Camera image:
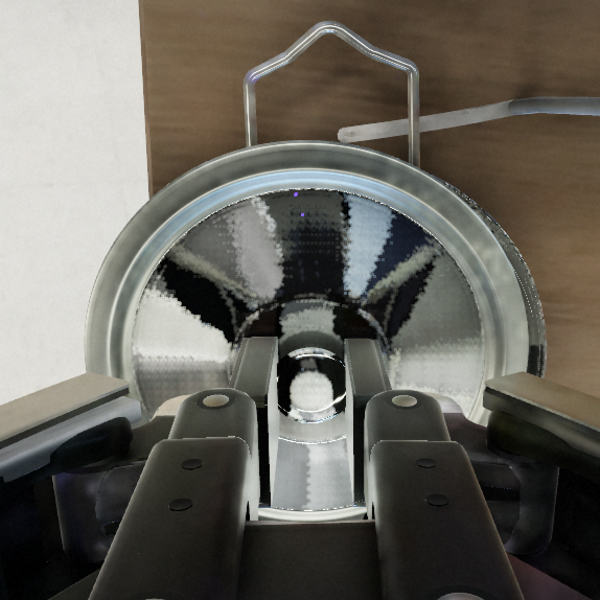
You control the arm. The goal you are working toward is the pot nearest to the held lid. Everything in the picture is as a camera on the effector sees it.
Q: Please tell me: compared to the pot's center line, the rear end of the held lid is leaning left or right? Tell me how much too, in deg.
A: 0 degrees
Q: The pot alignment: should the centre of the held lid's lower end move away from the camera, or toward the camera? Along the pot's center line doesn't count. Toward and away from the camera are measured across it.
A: away
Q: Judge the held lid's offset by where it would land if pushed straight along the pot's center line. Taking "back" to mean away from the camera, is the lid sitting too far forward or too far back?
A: too far forward
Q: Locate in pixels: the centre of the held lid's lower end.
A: [311, 365]
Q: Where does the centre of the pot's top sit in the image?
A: [335, 376]
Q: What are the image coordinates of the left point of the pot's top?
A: [116, 387]
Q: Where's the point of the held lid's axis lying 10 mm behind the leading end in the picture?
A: [311, 384]
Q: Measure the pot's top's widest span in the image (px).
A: 435
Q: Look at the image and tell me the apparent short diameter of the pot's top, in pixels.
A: 395
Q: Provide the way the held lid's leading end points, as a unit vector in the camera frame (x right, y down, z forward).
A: [-0.06, -0.42, 0.90]
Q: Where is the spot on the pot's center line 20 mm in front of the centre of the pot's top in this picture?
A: [338, 416]
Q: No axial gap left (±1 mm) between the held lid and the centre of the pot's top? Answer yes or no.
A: yes
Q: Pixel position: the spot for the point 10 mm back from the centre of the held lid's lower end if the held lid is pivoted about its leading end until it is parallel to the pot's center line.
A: [311, 384]
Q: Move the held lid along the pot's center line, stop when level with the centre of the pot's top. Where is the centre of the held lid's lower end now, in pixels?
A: [311, 364]
